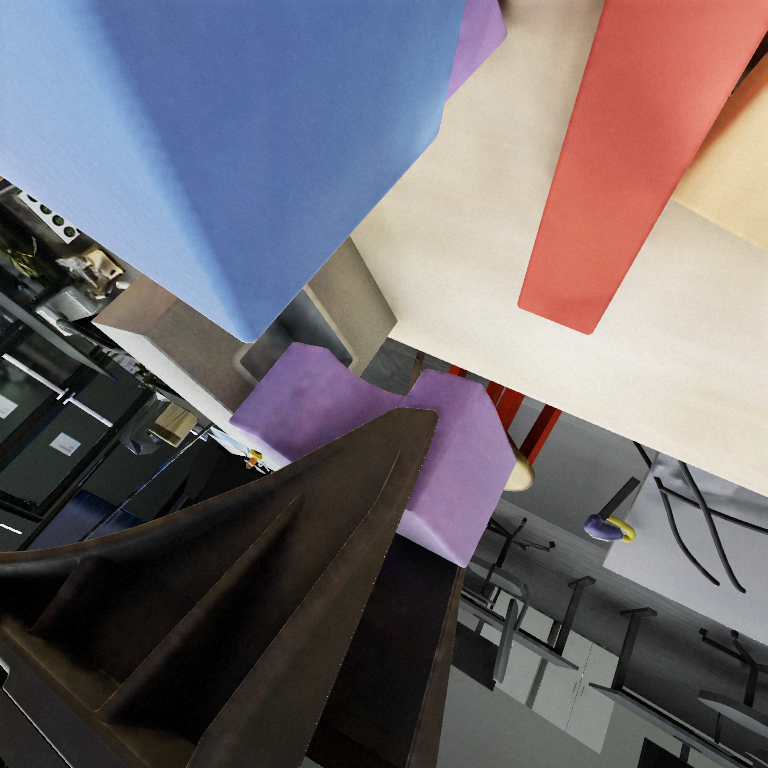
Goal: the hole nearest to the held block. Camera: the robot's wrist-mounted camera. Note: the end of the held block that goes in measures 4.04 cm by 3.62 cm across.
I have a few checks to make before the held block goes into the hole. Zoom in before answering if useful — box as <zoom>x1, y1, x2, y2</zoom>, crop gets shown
<zoom>80, 120, 550, 590</zoom>
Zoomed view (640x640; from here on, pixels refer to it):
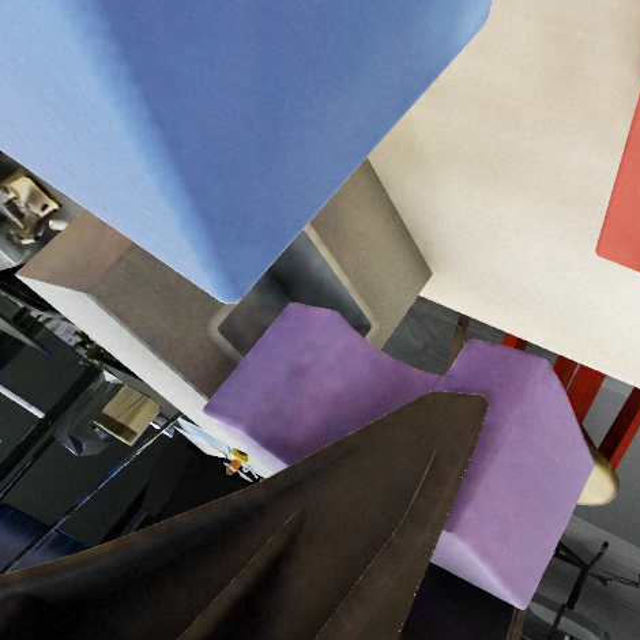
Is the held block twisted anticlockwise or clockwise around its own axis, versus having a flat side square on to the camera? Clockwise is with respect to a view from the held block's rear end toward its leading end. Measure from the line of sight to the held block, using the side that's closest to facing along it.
clockwise
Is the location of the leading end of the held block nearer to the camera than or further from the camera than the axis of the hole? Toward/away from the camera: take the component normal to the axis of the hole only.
nearer
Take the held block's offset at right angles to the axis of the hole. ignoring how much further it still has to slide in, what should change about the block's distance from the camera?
make it farther
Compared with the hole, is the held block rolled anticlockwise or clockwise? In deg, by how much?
0°
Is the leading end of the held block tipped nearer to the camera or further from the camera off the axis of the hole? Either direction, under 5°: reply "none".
none
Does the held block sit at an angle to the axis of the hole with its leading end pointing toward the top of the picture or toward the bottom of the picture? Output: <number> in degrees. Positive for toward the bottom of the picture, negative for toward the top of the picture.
-1
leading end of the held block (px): [290, 398]
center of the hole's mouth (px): [304, 327]
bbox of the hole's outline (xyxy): [215, 227, 372, 420]
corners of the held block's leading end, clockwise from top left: [289, 298], [361, 388], [291, 489], [198, 409]
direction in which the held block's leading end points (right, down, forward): [-0.76, -0.19, 0.63]
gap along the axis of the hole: 8.3 mm
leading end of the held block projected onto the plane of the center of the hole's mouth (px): [271, 391]
